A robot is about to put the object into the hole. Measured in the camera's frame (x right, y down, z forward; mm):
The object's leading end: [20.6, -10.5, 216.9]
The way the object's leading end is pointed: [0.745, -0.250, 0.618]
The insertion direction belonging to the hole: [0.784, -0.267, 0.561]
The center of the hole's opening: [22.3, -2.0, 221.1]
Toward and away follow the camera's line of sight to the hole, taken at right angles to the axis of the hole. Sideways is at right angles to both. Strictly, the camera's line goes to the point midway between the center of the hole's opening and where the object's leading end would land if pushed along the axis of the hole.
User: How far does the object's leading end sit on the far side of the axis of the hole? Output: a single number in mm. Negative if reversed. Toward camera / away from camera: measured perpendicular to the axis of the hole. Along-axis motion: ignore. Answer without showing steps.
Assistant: -4

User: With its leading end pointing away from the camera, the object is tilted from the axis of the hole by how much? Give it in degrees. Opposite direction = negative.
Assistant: +4.1

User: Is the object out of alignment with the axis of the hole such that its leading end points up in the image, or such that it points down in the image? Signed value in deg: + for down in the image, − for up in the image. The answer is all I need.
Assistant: +0.2

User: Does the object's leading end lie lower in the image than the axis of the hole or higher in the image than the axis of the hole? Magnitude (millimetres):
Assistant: Higher, 8 mm
